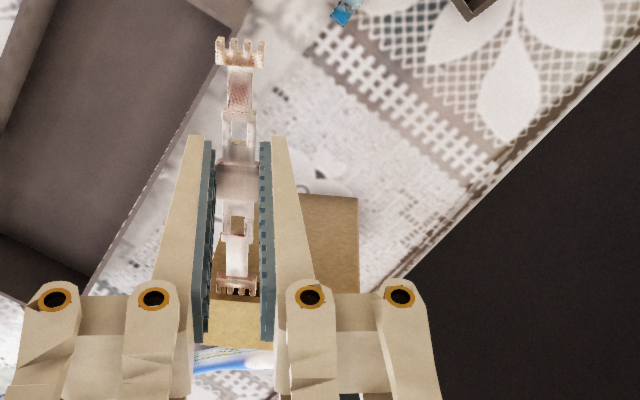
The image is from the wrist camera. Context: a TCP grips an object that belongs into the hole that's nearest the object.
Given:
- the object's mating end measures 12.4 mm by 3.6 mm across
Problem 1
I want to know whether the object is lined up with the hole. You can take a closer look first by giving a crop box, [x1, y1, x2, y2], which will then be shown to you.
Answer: [150, 160, 310, 320]
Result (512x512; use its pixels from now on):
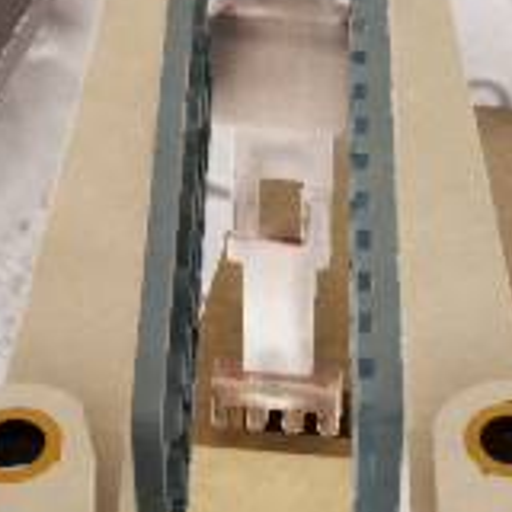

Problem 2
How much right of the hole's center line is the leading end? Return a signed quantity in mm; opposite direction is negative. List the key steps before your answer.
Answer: Leading end at (276, 422), hole at (316, 412)
Gap along the axis ≈ 0.6 mm
Pushed straight in, it lands at (276, 426)
Its miss has a component of 40.4 px left
Scale that way ≈ 10.0 px/mm
Offset = 40.4 / 10.0 = 4.0 mm
Answer: -4.0

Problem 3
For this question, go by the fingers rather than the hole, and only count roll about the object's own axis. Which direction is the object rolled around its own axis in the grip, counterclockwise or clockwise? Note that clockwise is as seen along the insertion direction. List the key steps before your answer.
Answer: Across its leading end, its midline runs from (214, 416) to (338, 427)
Square in the fingers, that would run from (213, 421) to (338, 422)
So it's rolled about 8° clockwise
Answer: clockwise

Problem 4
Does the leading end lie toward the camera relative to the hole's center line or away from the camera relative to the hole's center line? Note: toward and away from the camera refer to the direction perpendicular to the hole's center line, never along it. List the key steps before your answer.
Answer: Leading end at (276, 422), hole at (316, 412)
Gap along the axis ≈ 0.6 mm
Pushed straight in, it lands at (276, 426)
Its miss has a component of 14.7 px toward the camera
Scale that way ≈ 6.26 px/mm
Offset = 14.7 / 6.26 = 2.3 mm
Answer: toward

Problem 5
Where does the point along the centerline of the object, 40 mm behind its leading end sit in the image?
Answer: (282, 73)

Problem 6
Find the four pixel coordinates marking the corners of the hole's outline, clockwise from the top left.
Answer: (243, 383), (400, 396), (392, 441), (231, 428)

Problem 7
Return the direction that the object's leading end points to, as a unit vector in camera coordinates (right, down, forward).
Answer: [-0.08, 0.86, 0.51]

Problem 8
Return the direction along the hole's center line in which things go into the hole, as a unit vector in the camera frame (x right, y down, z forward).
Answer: [-0.07, 0.86, 0.51]

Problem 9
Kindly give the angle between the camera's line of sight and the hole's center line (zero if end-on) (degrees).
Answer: 52°

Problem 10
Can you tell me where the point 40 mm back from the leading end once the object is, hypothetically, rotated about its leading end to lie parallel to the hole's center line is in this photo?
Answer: (279, 72)
